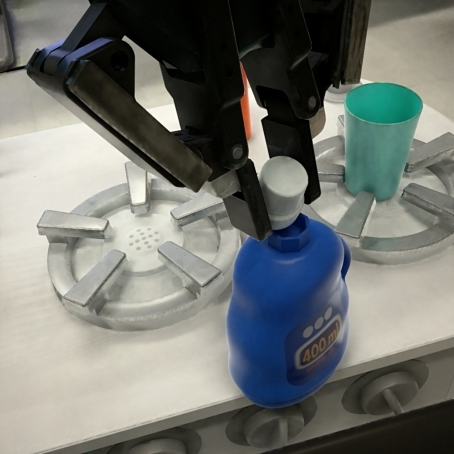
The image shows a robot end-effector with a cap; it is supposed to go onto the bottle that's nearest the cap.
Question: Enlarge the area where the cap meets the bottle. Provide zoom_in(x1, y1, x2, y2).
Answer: zoom_in(210, 150, 340, 280)
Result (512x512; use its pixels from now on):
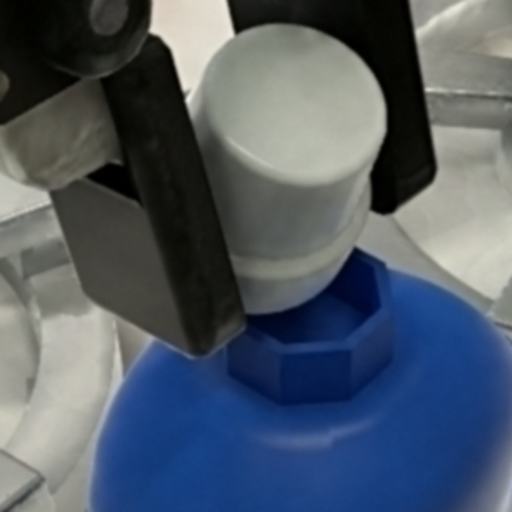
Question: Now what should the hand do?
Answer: Swing the cap's back end 16° left and 17° to the far side, pivoting on its leading end. Move the cap 7 mm right and 4 mm to the near side. Then push it straight on.
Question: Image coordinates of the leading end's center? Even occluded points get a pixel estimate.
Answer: [238, 214]
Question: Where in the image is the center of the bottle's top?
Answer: [306, 292]
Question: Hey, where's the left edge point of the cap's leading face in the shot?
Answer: [126, 200]
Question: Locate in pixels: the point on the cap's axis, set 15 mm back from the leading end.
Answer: [275, 143]
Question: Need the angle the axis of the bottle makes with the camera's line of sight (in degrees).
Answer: 45
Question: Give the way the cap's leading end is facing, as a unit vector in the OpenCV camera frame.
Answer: [-0.19, 0.46, 0.87]
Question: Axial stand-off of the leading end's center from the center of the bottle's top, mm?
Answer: 8 mm
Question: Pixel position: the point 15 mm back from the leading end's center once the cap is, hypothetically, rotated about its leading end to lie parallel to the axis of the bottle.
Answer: [236, 109]
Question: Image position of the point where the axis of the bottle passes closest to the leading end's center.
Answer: [306, 240]
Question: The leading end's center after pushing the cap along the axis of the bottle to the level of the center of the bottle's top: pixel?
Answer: [240, 265]
